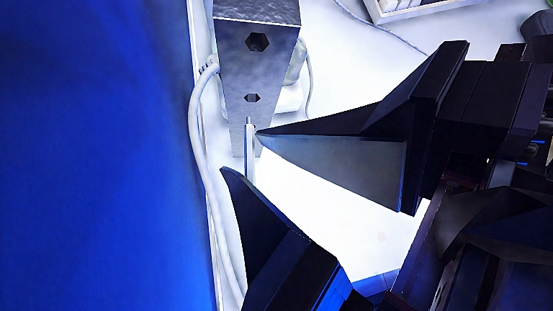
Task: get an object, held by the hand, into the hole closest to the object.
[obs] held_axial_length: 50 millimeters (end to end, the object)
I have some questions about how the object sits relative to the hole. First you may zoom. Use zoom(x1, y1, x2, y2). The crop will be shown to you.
zoom(190, 80, 310, 200)
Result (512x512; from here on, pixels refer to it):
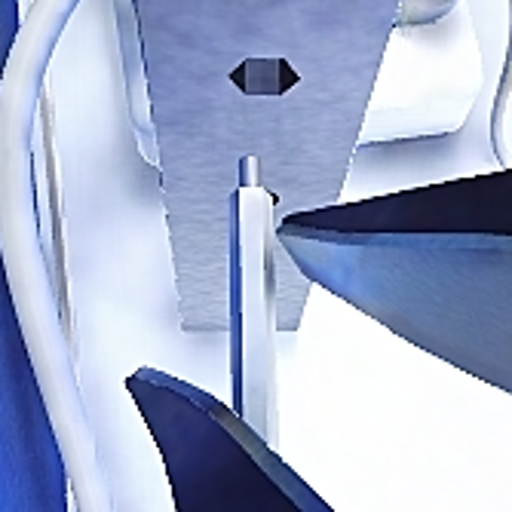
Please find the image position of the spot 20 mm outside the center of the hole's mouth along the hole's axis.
(268, 219)
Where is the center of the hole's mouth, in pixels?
(264, 77)
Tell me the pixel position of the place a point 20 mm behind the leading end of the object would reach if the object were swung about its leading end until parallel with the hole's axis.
(252, 308)
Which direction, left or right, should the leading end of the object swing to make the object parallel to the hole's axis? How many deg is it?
0°
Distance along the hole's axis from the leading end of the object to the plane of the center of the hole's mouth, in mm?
11 mm
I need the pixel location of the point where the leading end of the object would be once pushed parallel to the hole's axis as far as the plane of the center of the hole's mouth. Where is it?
(248, 84)
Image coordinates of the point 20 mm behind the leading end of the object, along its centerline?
(253, 306)
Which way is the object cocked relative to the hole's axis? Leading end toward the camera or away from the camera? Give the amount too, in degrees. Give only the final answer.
1° away
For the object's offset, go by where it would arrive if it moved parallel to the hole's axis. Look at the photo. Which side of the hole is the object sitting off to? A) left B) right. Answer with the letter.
A
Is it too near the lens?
No
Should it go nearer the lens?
Yes
